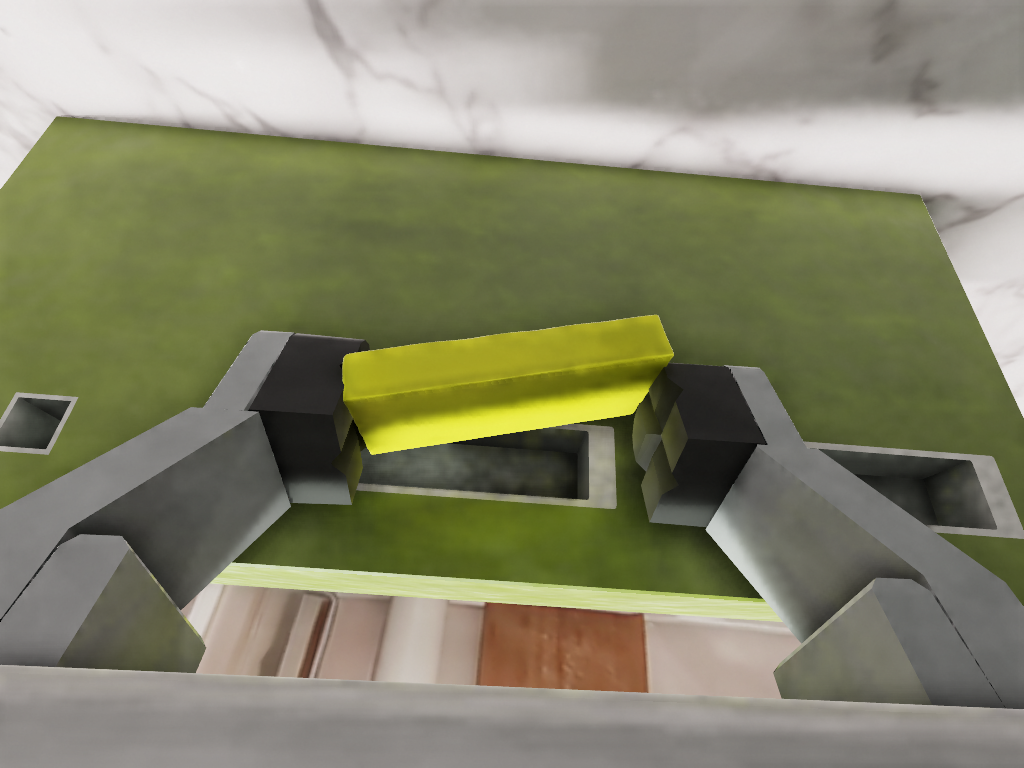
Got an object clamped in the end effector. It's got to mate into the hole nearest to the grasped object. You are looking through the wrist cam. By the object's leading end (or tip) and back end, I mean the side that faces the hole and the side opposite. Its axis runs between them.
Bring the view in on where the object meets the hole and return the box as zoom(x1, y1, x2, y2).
zoom(200, 178, 790, 768)
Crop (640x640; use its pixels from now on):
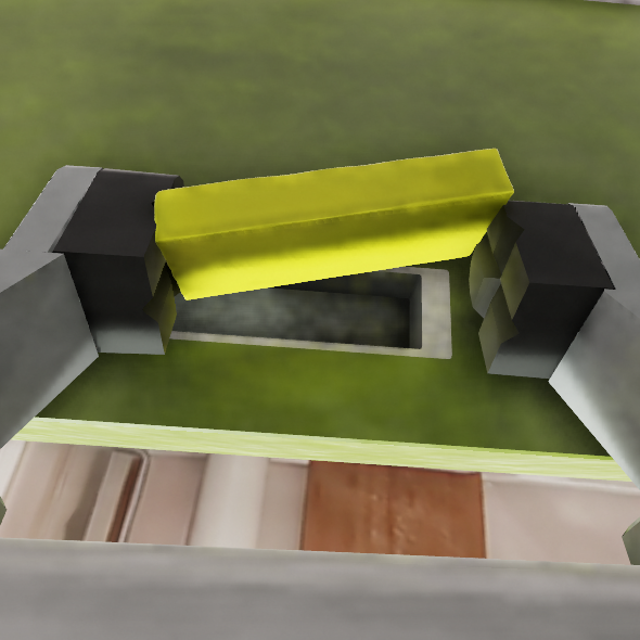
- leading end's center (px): (329, 256)

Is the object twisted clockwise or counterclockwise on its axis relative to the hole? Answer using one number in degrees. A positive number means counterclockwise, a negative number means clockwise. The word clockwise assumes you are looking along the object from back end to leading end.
+14.5

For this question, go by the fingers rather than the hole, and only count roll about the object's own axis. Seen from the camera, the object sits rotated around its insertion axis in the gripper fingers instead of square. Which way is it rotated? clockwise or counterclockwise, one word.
counterclockwise

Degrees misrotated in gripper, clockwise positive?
-13.5°
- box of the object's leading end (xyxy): [181, 217, 471, 301]
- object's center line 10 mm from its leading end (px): (333, 226)

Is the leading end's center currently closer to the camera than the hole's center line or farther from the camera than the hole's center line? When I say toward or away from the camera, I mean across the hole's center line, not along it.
farther

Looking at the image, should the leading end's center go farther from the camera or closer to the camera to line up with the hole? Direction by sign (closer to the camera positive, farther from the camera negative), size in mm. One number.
+2.9
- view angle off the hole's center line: 20.5°
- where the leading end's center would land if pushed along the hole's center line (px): (326, 282)
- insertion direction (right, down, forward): [-0.06, 0.47, 0.88]
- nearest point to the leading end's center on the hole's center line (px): (269, 275)
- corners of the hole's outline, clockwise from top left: (129, 252), (421, 274), (422, 349), (110, 326)
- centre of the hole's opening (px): (272, 299)
